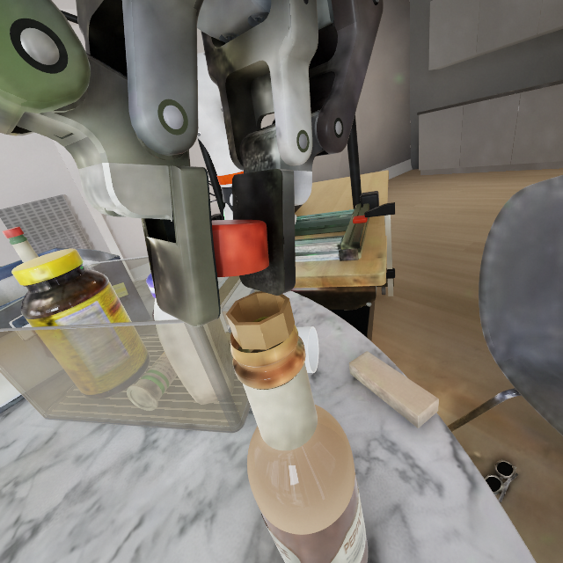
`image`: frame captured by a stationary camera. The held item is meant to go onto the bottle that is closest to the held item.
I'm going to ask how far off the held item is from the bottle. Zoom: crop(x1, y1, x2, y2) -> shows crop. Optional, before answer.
crop(120, 190, 330, 400)
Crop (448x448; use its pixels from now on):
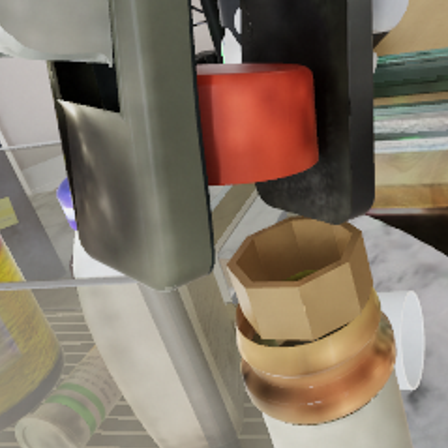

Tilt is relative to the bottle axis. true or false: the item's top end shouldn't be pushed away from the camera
true

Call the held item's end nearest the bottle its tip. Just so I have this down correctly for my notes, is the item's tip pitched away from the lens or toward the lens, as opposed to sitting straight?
Toward

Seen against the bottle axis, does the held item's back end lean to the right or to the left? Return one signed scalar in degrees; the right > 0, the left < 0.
13

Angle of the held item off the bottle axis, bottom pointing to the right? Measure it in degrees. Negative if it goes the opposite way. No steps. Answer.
-13

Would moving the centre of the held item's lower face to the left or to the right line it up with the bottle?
Right

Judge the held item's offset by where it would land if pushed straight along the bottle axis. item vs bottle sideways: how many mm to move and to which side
5 mm, right
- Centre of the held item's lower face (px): (233, 163)
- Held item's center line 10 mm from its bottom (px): (228, 91)
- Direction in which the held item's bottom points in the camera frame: [0.02, 0.96, 0.27]
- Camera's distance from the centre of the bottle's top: 9.2 cm
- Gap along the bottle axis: 16 mm
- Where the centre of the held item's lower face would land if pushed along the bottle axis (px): (263, 256)
